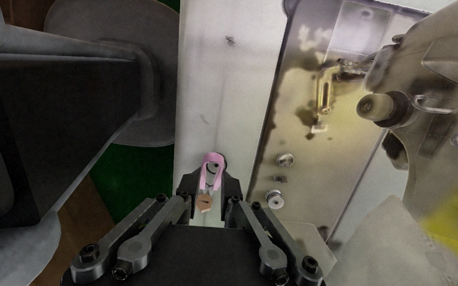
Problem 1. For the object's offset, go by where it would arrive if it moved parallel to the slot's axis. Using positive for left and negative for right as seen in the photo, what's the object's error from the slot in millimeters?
-3 mm
